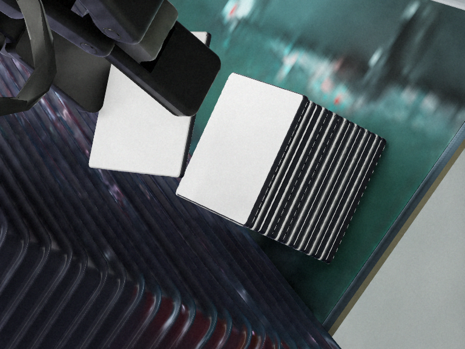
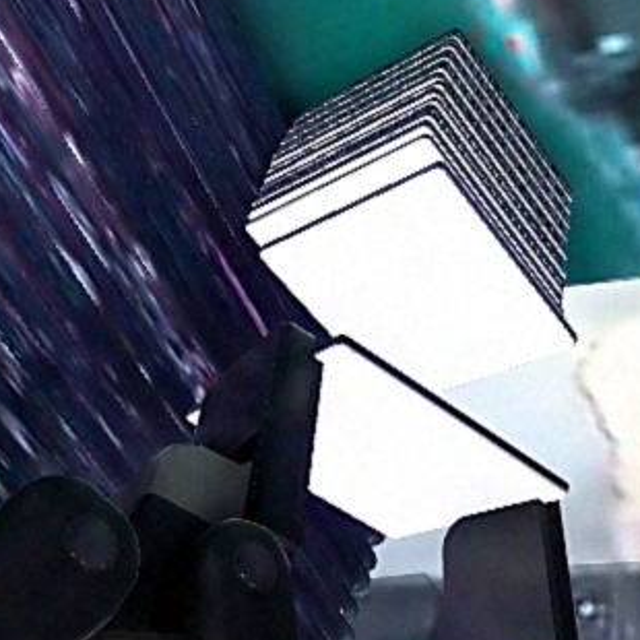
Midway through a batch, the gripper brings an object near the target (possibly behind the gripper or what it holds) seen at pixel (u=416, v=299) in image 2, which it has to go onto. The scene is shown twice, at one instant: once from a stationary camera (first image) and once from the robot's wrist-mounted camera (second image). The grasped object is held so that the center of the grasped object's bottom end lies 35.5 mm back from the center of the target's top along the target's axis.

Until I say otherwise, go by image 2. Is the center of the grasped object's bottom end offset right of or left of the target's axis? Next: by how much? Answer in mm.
right, 0.4 mm
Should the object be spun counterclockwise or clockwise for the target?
Clockwise
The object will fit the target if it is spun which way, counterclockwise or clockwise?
clockwise
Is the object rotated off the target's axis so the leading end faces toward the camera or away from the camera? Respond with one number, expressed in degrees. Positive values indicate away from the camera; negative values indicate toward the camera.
-12
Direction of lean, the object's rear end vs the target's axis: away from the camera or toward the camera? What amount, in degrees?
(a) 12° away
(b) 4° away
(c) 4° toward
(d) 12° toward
a
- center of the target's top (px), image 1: [237, 145]
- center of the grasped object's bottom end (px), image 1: [151, 102]
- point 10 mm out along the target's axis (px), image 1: [213, 134]
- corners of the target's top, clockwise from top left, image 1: [231, 70], [305, 94], [244, 227], [174, 194]
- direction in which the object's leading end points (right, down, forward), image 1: [0.75, 0.19, 0.64]
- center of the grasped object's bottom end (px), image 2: [374, 444]
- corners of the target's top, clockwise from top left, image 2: [253, 252], [440, 163], [581, 346], [396, 409]
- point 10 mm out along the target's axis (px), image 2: [405, 335]
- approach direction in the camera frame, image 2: [0.19, -0.56, 0.81]
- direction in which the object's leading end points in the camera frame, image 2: [0.22, -0.71, 0.66]
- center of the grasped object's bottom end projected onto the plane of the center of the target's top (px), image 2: [418, 299]
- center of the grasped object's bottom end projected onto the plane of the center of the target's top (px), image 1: [238, 145]
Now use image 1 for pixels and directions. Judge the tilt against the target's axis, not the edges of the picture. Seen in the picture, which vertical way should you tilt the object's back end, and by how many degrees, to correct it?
Up, 8°
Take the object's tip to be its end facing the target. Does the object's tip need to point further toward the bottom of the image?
Yes
